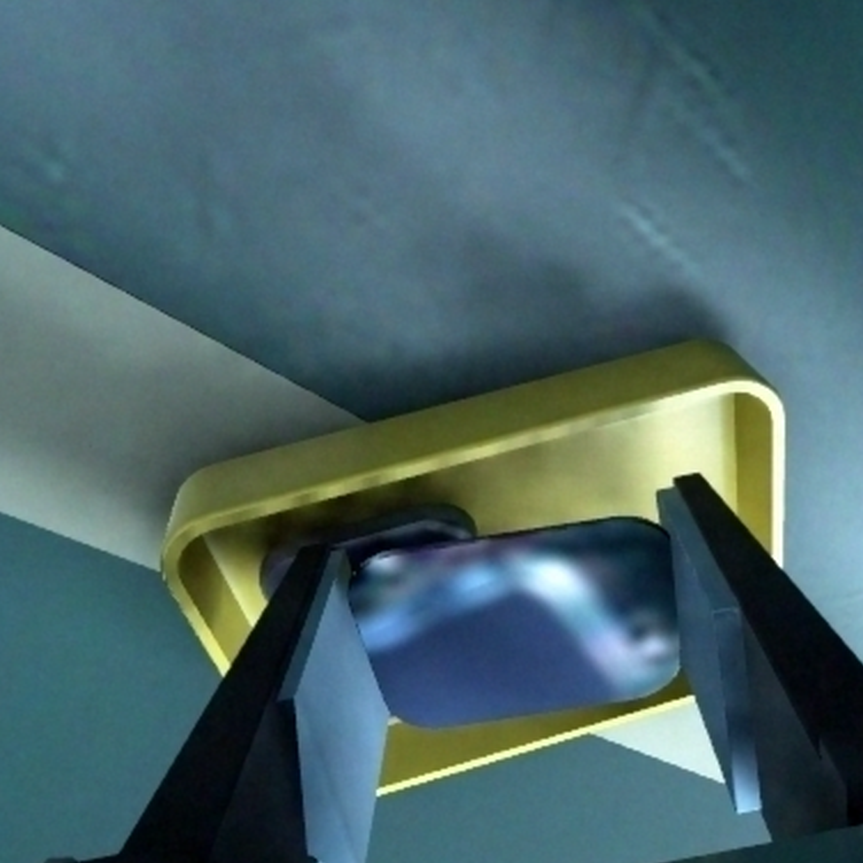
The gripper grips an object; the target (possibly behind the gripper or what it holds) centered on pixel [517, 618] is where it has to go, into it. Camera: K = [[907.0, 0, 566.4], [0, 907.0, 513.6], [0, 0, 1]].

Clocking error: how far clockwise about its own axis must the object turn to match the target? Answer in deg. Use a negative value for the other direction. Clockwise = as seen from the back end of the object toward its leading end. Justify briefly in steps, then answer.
Across its leading end, its midline runs from [372, 647] to [673, 601]
Matched to the target, that would run from [373, 651] to [673, 597]
So it's rolled about 2° clockwise
Final answer: -2
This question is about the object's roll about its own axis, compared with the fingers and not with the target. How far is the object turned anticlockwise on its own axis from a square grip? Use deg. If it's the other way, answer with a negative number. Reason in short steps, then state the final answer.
Across its leading end, its midline runs from [372, 647] to [673, 601]
Square in the fingers, that would run from [373, 650] to [673, 598]
So it's rolled about 2° clockwise
Final answer: -2
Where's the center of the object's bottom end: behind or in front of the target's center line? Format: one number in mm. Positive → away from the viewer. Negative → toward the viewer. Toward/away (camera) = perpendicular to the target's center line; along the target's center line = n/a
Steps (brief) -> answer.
Leading end at [523, 624], target at [517, 618]
Gap along the axis ≈ 10.5 mm
Pushed straight in, it lands at [509, 578]
Its miss has a component of 40.4 px toward the viewer
Scale that way ≈ 4.45 px/mm
Offset = 40.4 / 4.45 = 9.1 mm
Final answer: -9.1
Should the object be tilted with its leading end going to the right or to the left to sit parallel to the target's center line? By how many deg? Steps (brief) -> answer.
Leading end at [523, 624]
10 mm back along its center line: [528, 675]
If it were straight, that would be at [537, 673]
The difference has a component of 9.7 px to the left
At about 7.13 px/mm, that's 9.7 / 7.13 = 1.4 mm
Its back end leans asin(1.4 / 10) = 8° that way, so its leading end points to the right
Final answer: left, 8°
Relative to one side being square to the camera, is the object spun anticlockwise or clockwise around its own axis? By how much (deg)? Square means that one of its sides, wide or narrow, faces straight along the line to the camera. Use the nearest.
anticlockwise, 4°
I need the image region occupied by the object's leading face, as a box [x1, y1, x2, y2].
[354, 514, 675, 717]
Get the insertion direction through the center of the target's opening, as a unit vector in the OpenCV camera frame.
[-0.24, -0.60, 0.76]
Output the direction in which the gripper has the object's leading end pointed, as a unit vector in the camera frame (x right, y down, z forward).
[-0.11, -0.62, 0.77]
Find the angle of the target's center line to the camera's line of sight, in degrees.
46°
